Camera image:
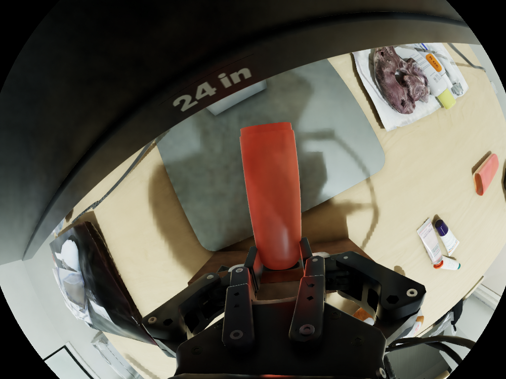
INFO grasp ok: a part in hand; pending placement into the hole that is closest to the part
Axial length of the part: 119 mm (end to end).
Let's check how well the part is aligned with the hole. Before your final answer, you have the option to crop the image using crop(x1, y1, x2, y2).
crop(160, 80, 380, 300)
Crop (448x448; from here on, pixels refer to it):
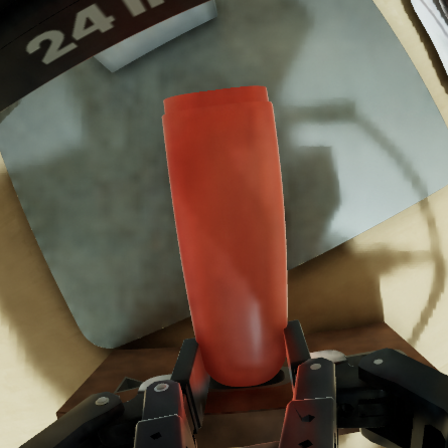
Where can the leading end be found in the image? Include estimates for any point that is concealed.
[246, 382]
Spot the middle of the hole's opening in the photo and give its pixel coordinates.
[245, 378]
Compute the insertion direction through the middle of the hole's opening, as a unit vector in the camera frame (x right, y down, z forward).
[0.13, 0.99, 0.03]
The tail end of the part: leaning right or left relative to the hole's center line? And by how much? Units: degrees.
Right, 1°
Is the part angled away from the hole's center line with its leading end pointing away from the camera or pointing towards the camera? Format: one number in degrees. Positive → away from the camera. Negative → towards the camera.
3
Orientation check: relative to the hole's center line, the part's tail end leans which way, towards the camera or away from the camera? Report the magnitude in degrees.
Towards, 3°
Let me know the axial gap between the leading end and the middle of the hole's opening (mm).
2.3 mm
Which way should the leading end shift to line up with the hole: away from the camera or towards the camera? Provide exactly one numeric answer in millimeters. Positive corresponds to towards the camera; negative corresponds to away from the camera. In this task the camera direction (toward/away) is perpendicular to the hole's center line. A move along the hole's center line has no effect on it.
-8.5
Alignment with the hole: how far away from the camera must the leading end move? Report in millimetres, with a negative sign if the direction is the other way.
8.5
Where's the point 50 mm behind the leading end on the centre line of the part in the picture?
[236, 271]
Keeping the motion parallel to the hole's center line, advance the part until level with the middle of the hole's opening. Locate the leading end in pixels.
[246, 387]
